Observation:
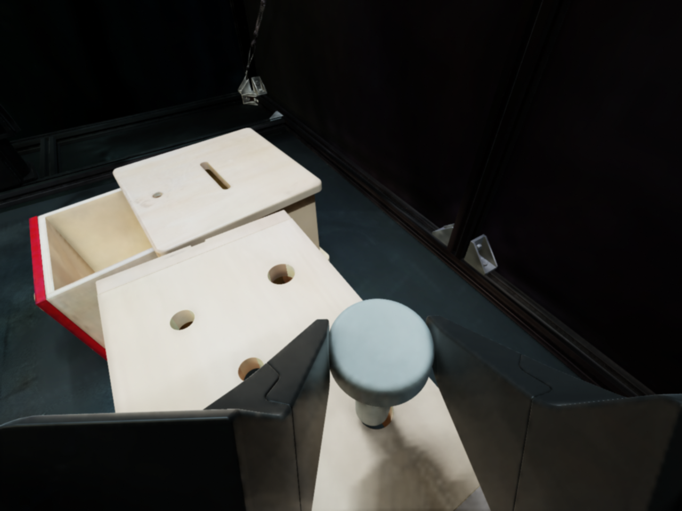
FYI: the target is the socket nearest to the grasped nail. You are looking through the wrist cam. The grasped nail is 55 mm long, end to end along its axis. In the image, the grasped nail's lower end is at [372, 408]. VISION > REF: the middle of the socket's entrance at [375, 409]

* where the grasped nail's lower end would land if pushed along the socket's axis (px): [371, 412]
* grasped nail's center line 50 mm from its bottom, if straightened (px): [380, 350]
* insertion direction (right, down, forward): [0.01, 0.70, 0.72]
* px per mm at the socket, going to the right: 2.3
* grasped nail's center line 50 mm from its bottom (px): [379, 347]
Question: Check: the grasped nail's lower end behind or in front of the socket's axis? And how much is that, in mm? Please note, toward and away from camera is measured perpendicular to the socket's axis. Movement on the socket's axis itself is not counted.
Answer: in front, 1.7 mm
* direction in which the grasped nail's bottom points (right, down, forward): [0.02, 0.71, 0.70]
